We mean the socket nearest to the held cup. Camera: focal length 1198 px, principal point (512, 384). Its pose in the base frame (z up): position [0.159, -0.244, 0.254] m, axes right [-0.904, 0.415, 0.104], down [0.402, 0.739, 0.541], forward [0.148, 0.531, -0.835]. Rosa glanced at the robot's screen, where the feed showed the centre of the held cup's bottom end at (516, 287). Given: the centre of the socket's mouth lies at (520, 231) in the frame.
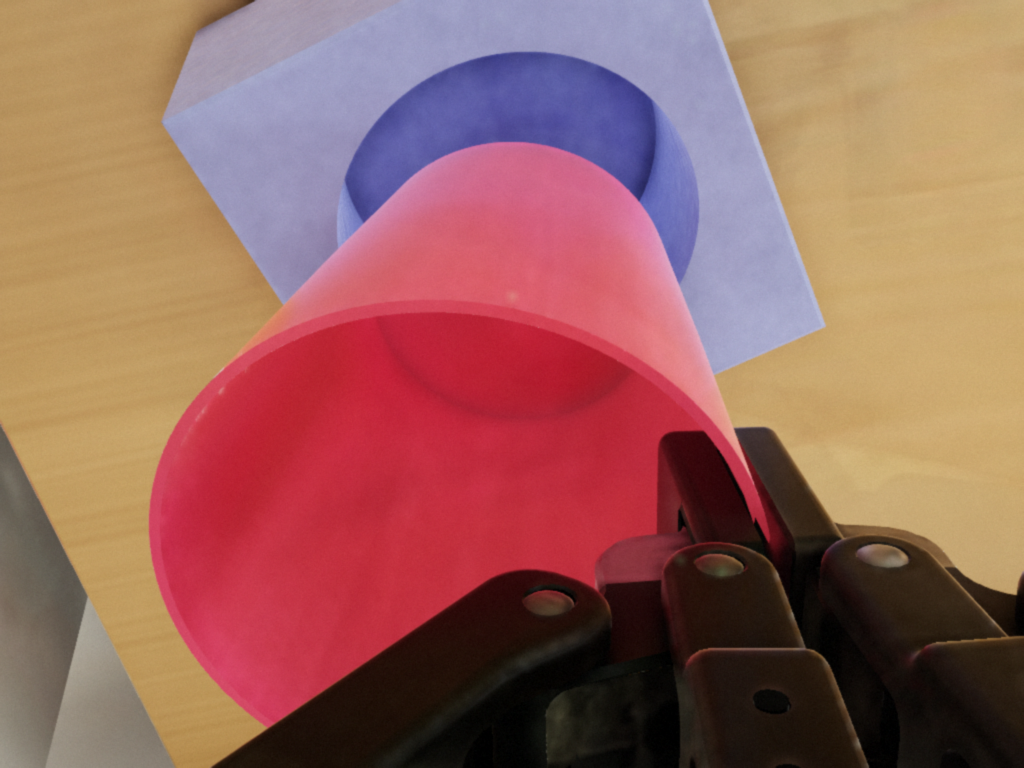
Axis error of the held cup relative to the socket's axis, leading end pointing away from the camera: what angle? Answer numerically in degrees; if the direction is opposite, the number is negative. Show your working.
Leading end at (516, 287)
50 mm back along its center line: (485, 432)
If it were straight, that would be at (551, 445)
The difference has a component of 24.0 px nearer to the camera
At about 5.41 px/mm, that's 24.0 / 5.41 = 4.4 mm
Its tail end leans asin(4.4 / 50) = 5° that way, so its leading end points further from the camera
Final answer: 5
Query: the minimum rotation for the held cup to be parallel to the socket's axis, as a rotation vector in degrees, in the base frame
[-7, -9, 0]
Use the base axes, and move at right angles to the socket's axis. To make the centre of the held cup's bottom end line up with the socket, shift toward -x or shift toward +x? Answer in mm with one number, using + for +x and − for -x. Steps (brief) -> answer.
Move to the right ≈ 3.2 mm, along [-0.98, 0.22, 0.00]
Move further from the camera ≈ -8.1 mm, along [0.22, 0.98, 0.00]
x: 3.2 × -0.98 + -8.1 × 0.22 = -4.9 mm
Final answer: -4.9
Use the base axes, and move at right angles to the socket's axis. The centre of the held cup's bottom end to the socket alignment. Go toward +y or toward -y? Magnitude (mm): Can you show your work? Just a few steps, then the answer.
Move to the right ≈ 3.2 mm, along [-0.98, 0.22, 0.00]
Move further from the camera ≈ -8.1 mm, along [0.22, 0.98, 0.00]
y: 3.2 × 0.22 + -8.1 × 0.98 = -7.2 mm
Final answer: -y, 7.2 mm
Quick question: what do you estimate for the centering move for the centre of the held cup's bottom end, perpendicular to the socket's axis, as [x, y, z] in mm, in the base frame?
[-4.9, -7.2, 0.0]
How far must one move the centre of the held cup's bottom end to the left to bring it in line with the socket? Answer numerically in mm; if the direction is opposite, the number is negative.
-3.2
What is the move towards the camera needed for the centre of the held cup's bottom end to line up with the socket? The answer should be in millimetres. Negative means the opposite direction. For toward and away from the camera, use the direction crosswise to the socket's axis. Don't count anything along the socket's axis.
8.1
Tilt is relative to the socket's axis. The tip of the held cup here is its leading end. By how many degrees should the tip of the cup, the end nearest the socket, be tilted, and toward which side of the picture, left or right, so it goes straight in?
10° to the left
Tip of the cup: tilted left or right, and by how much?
Right by 10°
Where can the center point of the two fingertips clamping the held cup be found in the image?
(712, 494)
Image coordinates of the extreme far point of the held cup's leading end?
(544, 416)
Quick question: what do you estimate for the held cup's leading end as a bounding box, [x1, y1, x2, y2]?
[365, 140, 669, 417]
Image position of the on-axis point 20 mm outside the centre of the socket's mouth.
(533, 281)
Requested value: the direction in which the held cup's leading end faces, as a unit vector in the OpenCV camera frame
[0.09, -0.50, 0.86]
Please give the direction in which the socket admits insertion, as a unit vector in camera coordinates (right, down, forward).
[-0.10, -0.54, 0.83]
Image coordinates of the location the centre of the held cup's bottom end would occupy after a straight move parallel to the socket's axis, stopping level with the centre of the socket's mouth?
(512, 272)
